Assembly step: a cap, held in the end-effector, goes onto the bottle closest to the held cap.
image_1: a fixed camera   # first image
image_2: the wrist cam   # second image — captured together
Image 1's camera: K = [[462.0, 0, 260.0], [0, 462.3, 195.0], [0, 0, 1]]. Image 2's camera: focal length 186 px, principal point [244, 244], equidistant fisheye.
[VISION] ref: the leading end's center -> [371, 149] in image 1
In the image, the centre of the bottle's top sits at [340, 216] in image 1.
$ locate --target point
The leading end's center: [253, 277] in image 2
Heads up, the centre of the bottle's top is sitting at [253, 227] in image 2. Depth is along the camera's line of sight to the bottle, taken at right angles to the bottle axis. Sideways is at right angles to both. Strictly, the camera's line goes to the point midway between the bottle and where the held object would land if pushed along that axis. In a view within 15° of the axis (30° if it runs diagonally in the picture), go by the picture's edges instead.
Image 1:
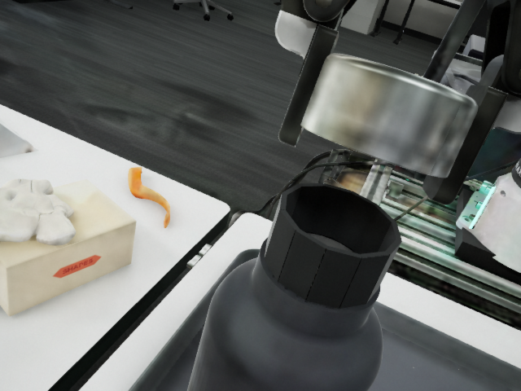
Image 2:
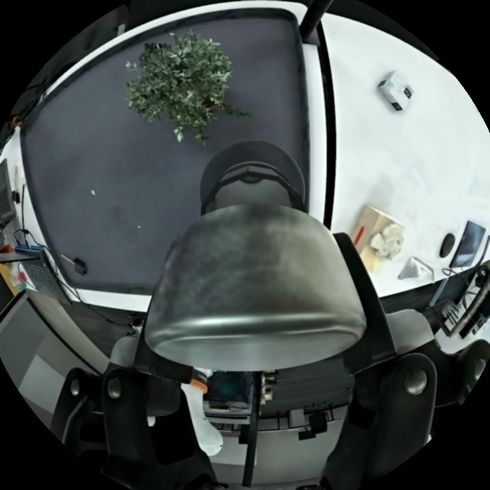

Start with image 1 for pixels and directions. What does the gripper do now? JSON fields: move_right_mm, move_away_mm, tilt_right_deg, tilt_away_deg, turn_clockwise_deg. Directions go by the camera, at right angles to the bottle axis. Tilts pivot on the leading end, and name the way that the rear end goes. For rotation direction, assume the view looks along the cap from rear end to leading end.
{"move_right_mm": -1.0, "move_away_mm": -4.2, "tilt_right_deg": 0, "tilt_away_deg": -16, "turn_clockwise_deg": 0}

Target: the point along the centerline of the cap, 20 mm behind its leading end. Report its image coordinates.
[394, 89]

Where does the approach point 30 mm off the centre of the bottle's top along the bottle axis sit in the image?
[371, 138]

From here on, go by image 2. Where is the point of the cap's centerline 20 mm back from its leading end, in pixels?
[256, 345]

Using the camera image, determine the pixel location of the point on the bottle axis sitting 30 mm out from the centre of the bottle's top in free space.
[255, 276]

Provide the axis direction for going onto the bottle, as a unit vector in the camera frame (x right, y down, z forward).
[0.02, -0.49, 0.87]

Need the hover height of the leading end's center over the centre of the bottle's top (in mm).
25.2 mm

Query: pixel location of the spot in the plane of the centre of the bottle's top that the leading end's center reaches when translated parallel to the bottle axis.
[252, 237]

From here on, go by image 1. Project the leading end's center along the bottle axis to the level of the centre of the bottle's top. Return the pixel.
[345, 211]
